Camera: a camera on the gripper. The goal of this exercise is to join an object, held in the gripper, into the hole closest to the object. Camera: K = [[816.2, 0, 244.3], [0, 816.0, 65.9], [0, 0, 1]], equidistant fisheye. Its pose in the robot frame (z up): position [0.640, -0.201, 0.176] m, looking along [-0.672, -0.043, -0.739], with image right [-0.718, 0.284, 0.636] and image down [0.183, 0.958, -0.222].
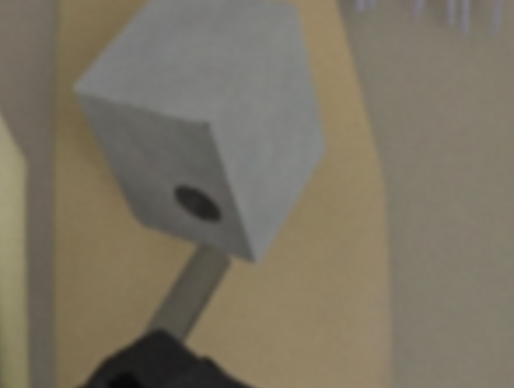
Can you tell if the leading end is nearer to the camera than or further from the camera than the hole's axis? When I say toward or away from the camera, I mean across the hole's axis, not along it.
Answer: nearer
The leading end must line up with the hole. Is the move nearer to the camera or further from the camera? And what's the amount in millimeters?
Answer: 7.3 mm further
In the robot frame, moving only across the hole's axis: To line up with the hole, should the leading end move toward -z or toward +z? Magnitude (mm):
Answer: 10.6 mm -z
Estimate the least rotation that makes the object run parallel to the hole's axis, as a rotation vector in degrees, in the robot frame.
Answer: [-2, 4, 2]
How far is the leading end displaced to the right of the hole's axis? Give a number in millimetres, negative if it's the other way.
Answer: 9.0
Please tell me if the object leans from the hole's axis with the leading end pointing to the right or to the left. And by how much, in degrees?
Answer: 1° left
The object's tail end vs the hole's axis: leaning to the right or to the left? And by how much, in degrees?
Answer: 1° right
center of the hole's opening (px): (197, 204)
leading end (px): (214, 254)
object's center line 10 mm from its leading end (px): (192, 291)
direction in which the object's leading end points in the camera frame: [0.43, -0.61, 0.66]
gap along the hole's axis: 11.5 mm
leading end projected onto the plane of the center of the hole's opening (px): (240, 213)
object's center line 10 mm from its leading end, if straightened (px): (190, 292)
